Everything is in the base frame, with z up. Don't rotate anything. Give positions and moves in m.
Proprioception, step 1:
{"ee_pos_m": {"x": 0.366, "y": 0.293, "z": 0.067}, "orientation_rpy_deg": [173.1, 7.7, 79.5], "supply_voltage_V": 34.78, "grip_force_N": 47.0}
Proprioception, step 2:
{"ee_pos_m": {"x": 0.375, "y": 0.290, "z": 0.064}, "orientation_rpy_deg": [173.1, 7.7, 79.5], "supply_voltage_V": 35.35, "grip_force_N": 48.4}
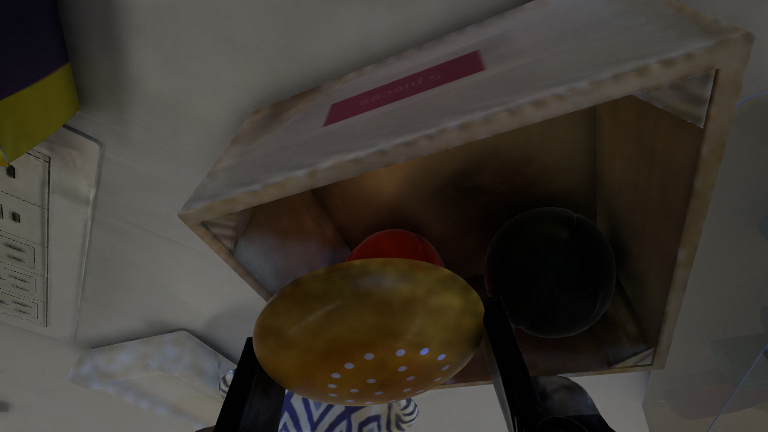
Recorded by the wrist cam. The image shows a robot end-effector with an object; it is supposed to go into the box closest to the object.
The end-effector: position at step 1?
{"x": 0.366, "y": 0.293, "z": 0.067}
